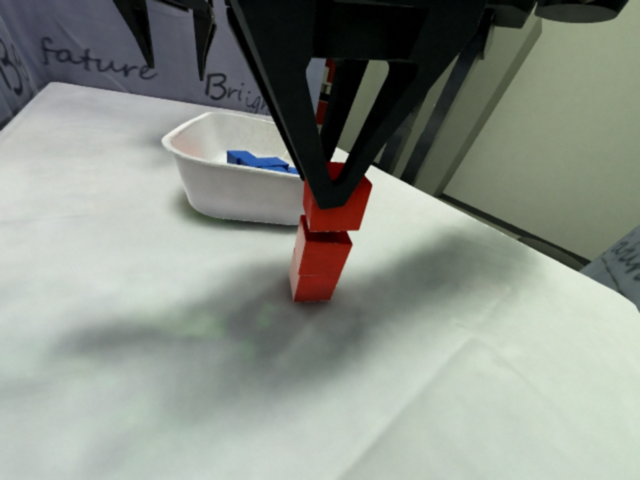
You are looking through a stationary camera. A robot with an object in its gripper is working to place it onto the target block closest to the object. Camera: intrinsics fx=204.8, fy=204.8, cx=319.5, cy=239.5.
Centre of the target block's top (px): (325, 228)
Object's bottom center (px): (329, 217)
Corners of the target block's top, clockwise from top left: (300, 213), (341, 218), (354, 244), (305, 241)
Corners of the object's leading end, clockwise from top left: (302, 204), (345, 205), (359, 231), (309, 232)
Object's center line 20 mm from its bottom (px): (334, 189)
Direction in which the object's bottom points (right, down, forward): [-0.12, 0.77, 0.63]
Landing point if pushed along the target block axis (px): (326, 228)
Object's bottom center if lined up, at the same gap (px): (329, 217)
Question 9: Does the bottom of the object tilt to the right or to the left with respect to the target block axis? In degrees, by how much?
5.6° right
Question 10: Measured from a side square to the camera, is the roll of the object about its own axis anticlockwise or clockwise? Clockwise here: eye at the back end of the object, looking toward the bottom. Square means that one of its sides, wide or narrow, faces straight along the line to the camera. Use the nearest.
Anticlockwise
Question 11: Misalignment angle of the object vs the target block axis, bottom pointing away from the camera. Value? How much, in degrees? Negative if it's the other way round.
4.2
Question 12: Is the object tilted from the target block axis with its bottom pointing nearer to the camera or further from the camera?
Further
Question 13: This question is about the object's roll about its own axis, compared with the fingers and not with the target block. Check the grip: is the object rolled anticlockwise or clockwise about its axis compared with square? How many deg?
8.3° clockwise
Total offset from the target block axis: 0.3 mm
